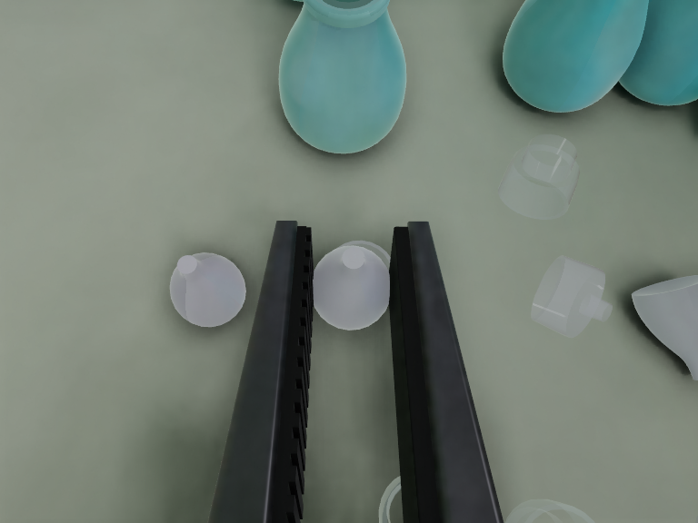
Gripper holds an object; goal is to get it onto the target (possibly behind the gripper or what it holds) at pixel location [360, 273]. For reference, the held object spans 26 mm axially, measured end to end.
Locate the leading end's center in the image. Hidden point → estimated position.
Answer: (350, 291)
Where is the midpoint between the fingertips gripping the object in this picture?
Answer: (351, 262)
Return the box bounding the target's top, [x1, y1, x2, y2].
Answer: [323, 239, 395, 308]
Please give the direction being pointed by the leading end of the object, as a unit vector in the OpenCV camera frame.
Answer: [-0.02, 0.32, 0.95]
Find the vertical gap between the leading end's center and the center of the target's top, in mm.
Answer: 6.9 mm
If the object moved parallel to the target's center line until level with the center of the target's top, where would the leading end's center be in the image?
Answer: (349, 298)
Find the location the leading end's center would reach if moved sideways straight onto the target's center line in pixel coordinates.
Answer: (361, 265)
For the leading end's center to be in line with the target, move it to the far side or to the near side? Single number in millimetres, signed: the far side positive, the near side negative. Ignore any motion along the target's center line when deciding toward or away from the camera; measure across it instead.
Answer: 7.2
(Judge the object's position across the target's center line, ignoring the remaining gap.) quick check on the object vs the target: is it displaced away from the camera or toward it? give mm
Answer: toward the camera, 7.2 mm
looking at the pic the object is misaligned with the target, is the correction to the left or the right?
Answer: to the right
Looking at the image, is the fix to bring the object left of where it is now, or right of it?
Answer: The fix is to bring it right.
